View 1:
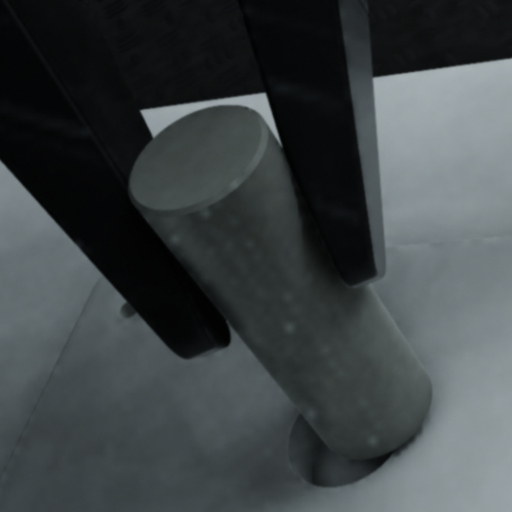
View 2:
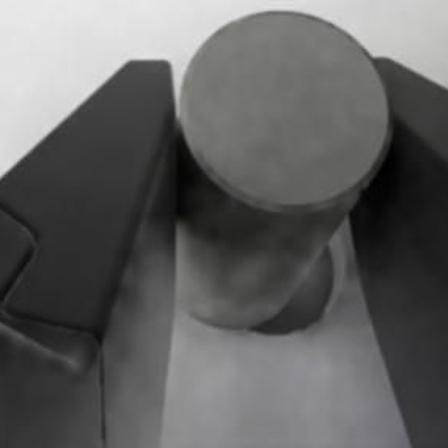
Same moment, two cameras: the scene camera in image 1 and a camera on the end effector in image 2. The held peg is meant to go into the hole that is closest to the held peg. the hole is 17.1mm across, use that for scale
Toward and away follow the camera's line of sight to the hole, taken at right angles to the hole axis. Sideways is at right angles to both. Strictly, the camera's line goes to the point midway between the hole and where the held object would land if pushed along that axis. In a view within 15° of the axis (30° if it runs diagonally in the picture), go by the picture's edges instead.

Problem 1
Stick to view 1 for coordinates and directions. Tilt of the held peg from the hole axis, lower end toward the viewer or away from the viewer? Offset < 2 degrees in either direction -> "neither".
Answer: neither
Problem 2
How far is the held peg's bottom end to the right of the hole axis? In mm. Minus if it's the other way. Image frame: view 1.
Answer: +5
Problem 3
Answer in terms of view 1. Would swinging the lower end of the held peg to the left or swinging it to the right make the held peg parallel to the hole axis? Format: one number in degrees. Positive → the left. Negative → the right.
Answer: -1
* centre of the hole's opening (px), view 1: (347,428)
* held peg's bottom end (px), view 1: (376,408)
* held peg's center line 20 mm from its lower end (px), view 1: (313,320)
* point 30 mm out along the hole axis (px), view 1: (239,292)
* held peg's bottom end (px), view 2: (228,256)
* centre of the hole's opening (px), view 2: (270,255)
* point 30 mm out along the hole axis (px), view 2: (315,184)
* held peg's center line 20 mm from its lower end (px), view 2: (246,209)
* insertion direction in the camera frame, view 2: [-0.02, 0.45, 0.89]
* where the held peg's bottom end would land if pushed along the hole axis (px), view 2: (228,257)
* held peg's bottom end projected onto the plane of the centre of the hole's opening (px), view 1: (379,411)
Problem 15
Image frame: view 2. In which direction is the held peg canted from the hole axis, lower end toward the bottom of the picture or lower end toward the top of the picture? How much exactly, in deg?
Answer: 1 degree down
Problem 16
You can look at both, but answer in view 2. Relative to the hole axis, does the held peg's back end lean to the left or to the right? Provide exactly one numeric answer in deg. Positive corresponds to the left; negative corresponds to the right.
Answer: +1
